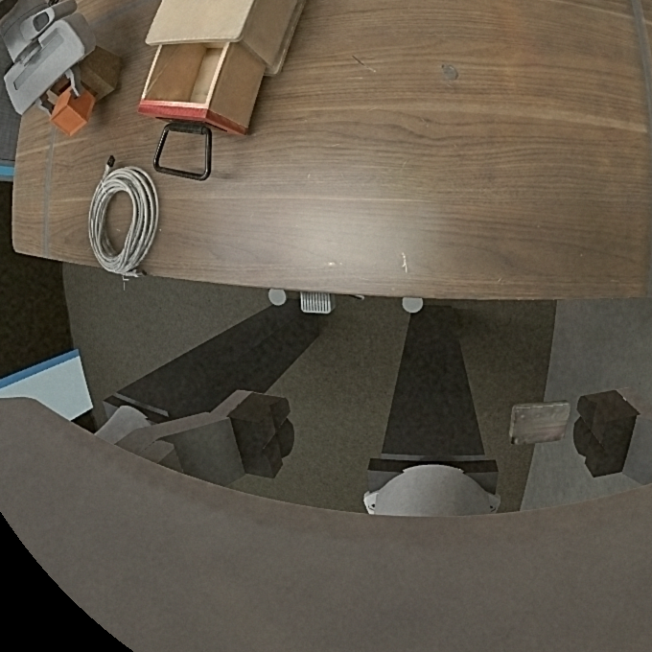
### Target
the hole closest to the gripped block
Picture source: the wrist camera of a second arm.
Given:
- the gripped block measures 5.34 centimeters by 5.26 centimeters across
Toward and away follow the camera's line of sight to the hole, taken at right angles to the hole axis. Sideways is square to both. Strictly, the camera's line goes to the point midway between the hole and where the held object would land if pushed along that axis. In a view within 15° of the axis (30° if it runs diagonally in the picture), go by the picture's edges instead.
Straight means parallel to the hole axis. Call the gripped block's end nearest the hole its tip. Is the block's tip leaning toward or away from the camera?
It's leaning away from the camera.
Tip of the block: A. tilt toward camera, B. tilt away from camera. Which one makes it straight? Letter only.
A
